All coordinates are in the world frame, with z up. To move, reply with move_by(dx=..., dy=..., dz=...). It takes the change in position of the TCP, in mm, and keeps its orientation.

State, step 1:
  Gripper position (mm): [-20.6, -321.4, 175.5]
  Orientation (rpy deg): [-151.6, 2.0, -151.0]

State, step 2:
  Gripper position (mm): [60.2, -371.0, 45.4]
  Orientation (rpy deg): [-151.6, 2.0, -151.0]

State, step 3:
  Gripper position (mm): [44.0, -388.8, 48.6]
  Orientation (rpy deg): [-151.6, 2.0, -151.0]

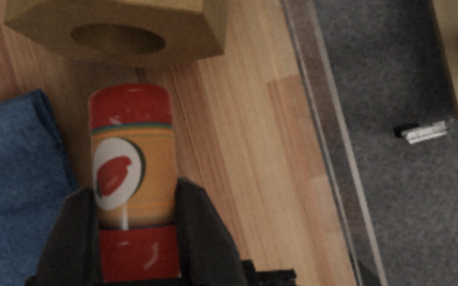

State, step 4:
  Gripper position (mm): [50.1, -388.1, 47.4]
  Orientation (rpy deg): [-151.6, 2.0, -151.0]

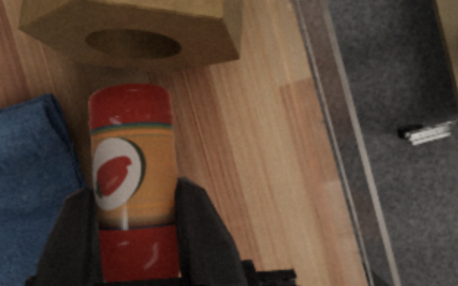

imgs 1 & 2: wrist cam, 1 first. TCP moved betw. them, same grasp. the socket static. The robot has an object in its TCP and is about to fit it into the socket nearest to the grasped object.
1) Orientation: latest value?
[-151.6, 2.0, -151.0]

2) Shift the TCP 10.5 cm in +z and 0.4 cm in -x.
move_by(dx=-4.0, dy=0.0, dz=105.0)
